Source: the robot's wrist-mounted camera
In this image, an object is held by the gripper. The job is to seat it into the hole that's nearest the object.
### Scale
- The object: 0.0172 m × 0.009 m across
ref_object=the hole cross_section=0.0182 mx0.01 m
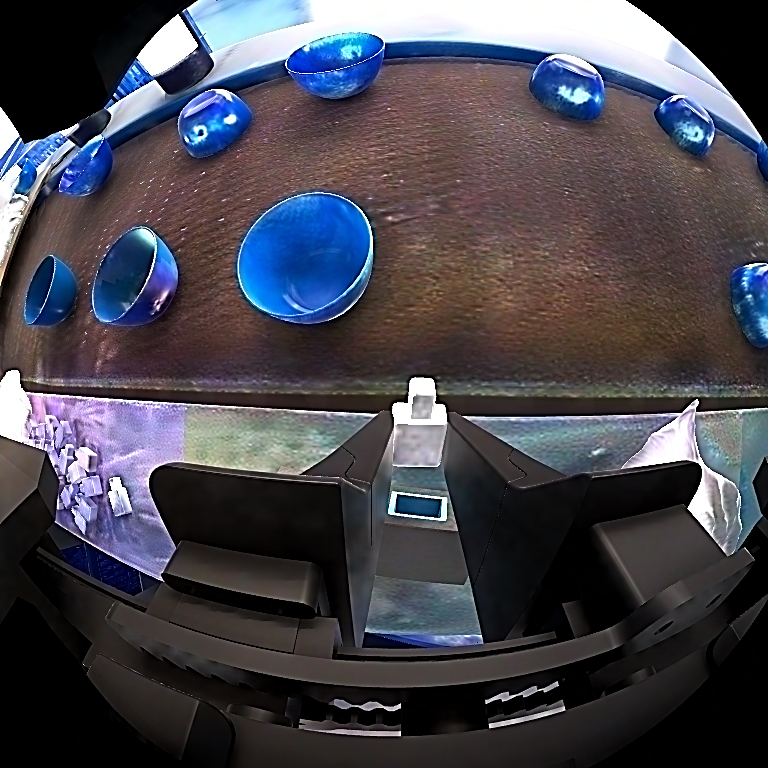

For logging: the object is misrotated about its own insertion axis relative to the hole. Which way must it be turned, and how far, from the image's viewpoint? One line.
clockwise 7 degrees

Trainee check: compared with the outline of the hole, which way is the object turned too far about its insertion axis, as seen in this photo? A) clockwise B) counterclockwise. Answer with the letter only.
B

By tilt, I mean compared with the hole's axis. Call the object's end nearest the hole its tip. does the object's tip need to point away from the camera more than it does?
no

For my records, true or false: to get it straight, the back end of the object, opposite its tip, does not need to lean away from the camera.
False

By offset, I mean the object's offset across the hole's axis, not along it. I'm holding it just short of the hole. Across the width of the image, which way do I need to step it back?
To the right.

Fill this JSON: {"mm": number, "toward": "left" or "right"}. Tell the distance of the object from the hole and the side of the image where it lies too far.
{"mm": 4, "toward": "left"}

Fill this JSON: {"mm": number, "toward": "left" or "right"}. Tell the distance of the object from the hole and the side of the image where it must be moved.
{"mm": 4, "toward": "right"}

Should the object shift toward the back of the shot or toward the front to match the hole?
Toward the front

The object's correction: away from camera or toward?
Toward the camera.
